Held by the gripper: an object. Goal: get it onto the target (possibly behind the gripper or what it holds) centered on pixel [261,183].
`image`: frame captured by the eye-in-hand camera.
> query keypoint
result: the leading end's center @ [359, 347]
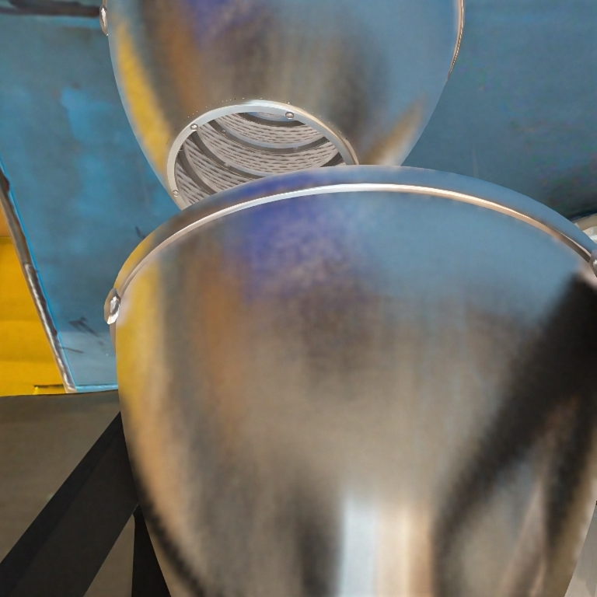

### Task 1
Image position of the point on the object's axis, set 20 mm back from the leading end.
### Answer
[360, 479]

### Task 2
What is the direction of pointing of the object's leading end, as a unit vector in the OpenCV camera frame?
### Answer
[0.05, -0.80, 0.60]

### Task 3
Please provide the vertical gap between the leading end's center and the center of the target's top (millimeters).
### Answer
27.0

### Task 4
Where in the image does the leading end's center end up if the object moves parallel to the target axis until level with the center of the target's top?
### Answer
[361, 213]

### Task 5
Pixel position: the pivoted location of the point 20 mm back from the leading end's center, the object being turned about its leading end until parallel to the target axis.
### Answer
[357, 478]

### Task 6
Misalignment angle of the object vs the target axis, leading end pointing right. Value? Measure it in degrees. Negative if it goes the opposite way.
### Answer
-1

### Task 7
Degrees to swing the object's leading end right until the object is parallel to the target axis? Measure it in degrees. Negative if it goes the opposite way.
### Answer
1

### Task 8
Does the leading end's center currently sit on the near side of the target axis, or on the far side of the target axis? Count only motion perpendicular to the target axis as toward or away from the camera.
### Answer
far side

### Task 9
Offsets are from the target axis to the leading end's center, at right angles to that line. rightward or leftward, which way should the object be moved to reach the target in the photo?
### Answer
leftward
